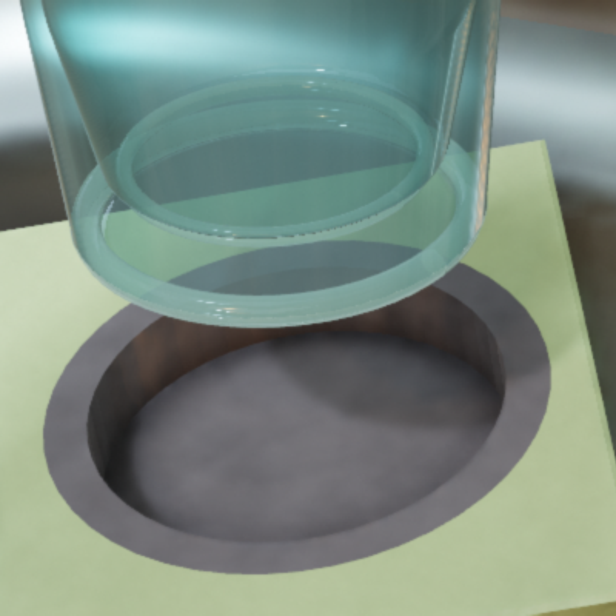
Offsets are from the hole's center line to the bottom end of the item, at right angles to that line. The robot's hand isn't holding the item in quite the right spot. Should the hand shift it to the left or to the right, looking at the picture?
It should shift it to the left.

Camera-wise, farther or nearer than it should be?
Nearer

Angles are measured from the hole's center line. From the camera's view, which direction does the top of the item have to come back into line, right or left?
Left

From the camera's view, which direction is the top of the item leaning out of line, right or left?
Right

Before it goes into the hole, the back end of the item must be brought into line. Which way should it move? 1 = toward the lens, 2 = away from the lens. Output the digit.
1

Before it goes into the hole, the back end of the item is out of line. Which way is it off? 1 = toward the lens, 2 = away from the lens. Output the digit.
2
